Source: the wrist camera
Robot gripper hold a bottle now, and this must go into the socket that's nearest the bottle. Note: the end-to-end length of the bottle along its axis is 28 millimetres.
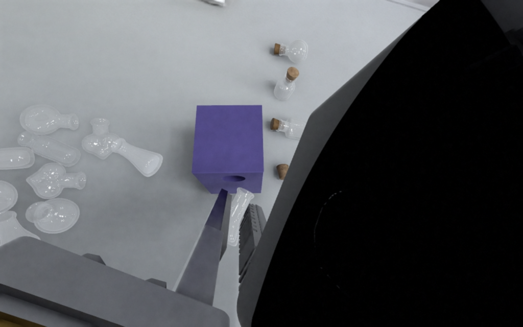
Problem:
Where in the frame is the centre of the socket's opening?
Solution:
(233, 178)
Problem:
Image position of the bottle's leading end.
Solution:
(246, 191)
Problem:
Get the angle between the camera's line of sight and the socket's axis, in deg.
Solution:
75°
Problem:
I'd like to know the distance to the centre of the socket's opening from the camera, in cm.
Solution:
12.0 cm
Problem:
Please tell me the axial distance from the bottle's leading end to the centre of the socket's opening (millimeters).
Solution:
4.6 mm
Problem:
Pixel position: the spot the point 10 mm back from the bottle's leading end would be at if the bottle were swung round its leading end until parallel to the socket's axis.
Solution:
(246, 209)
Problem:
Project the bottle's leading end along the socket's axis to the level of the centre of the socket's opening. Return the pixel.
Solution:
(246, 183)
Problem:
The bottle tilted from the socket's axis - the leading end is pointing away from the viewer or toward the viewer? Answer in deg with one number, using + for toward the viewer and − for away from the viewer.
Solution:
-3
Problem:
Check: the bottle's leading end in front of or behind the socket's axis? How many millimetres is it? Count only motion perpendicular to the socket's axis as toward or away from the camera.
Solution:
behind, 9.9 mm
